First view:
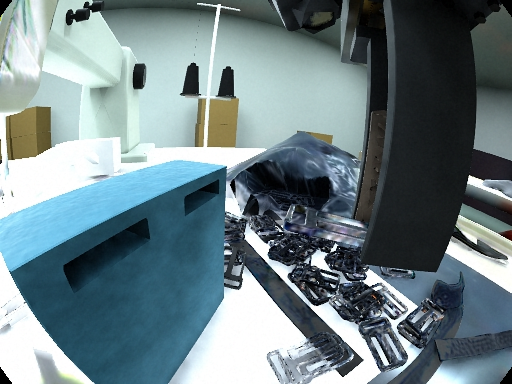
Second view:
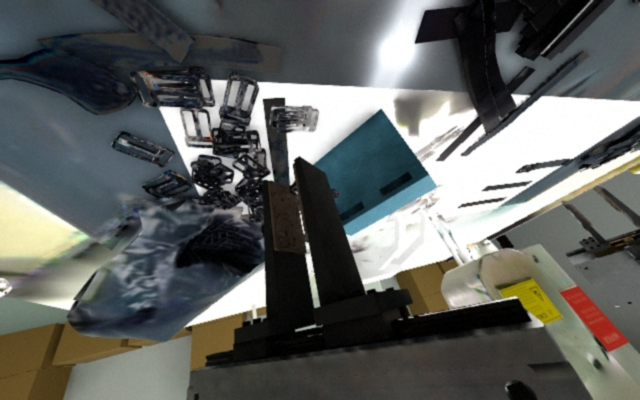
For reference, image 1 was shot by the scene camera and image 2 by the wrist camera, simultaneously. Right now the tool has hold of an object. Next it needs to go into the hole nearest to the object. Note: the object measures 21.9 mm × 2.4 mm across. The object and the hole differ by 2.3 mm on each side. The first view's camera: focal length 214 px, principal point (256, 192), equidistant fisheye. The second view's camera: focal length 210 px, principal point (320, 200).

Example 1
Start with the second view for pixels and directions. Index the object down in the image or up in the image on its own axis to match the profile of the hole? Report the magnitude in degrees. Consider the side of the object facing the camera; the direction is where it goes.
4 degrees up

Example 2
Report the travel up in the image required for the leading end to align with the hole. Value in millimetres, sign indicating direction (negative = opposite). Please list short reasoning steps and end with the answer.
Leading end at (329, 201), hole at (350, 212)
Gap along the axis ≈ 32.1 mm
Pushed straight in, it lands at (351, 210)
Its miss has a component of 1.3 px up in the image
Scale that way ≈ 1.13 px/mm
Offset = 1.3 / 1.13 = 1.2 mm
Answer: -1.2

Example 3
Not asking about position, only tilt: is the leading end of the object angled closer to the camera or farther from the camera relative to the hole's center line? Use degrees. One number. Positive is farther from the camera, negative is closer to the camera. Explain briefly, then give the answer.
If it were straight, the object would be seen about 40° from end-on
It's seen about 44° from end-on
Its back end leans 44 - 40 = 4° farther from the camera, so its leading end points closer to the camera
Answer: -4

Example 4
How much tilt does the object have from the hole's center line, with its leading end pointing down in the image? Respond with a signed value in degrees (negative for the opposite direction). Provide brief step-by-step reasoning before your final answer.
Leading end at (329, 201)
10 mm back along its center line: (321, 196)
If it were straight, that would be at (321, 197)
The difference has a component of 0.5 px up in the image
At about 1.36 px/mm, that's 0.5 / 1.36 = 0.4 mm
Its back end leans asin(0.4 / 10) = 2° that way, so its leading end points down in the image
Answer: 2
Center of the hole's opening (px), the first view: (204, 195)
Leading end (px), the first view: (287, 214)
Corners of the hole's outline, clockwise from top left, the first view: (184, 196), (219, 178), (218, 194), (184, 216)
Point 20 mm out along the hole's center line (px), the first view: (254, 204)
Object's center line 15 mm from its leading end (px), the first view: (329, 224)
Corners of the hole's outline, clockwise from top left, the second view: (337, 216), (361, 201), (364, 207), (340, 222)
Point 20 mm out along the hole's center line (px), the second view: (337, 206)
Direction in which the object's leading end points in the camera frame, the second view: [0.65, 0.33, 0.69]
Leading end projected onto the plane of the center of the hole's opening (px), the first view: (202, 197)
